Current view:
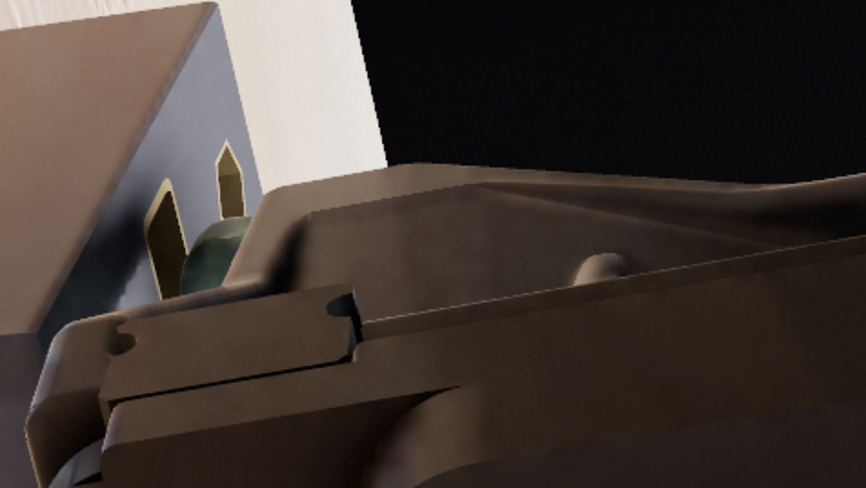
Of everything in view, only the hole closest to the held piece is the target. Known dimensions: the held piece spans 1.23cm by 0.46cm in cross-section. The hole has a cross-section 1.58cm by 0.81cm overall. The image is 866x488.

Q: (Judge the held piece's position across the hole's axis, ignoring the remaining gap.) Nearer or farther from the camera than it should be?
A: nearer
